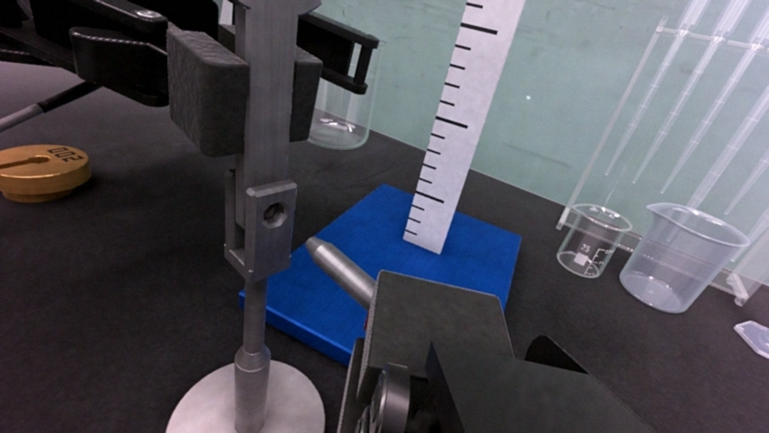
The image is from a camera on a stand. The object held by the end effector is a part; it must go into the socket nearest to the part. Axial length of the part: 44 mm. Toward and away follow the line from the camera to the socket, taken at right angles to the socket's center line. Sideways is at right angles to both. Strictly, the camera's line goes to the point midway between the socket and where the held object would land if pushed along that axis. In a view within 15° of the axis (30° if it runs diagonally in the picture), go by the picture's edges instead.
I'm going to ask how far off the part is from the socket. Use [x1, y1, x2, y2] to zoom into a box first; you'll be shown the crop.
[190, 120, 400, 330]
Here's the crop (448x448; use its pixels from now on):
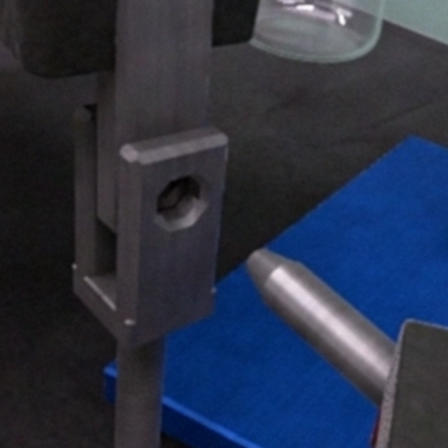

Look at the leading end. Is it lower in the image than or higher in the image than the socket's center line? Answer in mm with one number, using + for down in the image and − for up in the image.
-0.5

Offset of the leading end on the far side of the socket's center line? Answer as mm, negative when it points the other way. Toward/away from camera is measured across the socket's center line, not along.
-3.4

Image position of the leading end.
(255, 259)

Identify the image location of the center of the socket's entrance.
(182, 201)

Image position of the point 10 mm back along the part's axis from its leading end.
(323, 318)

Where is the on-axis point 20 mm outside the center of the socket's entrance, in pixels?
(298, 302)

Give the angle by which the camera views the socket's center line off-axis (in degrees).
47 degrees

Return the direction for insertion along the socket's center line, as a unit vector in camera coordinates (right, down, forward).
[-0.71, -0.49, 0.51]

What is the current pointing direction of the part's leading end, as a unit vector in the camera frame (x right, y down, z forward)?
[-0.71, -0.50, 0.50]

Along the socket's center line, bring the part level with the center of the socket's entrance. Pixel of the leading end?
(168, 183)

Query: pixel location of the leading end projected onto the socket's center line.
(268, 276)
